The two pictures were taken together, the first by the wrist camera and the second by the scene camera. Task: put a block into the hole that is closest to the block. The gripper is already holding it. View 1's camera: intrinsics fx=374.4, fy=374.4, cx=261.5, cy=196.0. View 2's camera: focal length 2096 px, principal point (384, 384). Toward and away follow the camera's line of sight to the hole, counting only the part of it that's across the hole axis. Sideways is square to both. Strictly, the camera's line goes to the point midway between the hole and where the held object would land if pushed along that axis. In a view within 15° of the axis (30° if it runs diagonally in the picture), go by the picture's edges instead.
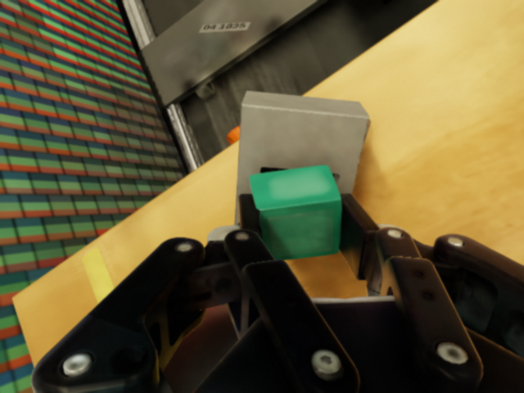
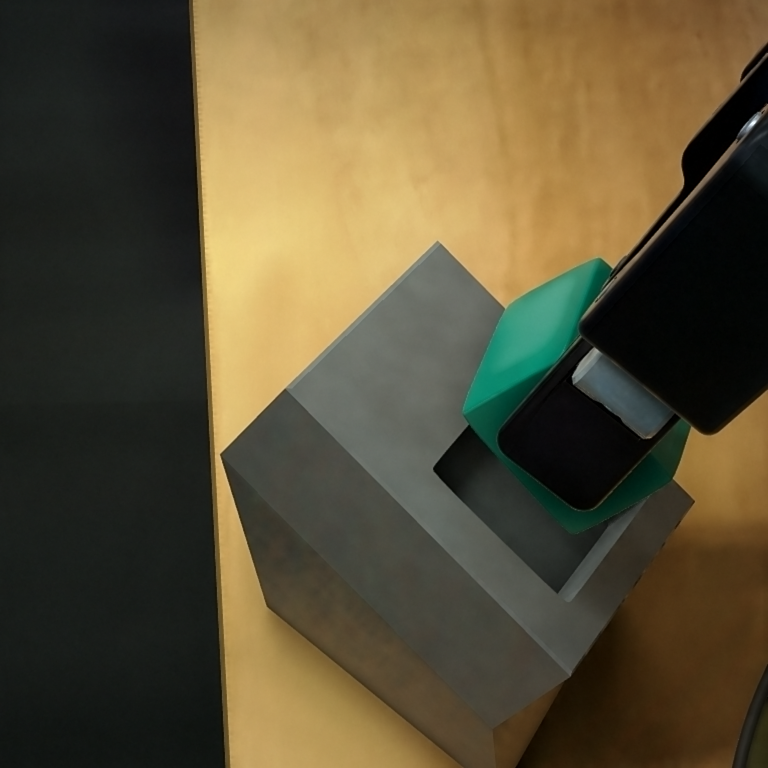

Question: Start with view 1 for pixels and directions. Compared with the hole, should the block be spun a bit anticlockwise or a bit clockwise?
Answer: clockwise

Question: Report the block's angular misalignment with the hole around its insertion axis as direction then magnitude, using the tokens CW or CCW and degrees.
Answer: CCW 10

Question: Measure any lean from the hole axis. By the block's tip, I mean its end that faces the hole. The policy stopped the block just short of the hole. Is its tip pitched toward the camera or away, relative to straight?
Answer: Its tip is pitched toward the camera.

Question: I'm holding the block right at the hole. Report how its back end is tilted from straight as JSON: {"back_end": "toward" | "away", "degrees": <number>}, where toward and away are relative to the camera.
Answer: {"back_end": "away", "degrees": 13}

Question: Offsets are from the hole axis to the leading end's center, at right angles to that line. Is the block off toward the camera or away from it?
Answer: toward

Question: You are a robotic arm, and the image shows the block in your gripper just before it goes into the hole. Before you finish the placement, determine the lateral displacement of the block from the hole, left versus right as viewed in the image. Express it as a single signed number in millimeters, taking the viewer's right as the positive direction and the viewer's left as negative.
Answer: -2.5 mm

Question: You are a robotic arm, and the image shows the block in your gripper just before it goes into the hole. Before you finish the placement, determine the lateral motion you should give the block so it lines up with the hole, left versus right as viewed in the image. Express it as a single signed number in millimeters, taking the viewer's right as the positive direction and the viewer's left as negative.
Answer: +2.5 mm

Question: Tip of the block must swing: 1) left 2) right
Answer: 2

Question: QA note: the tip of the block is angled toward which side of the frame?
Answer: Left

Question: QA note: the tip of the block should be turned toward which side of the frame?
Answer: Right
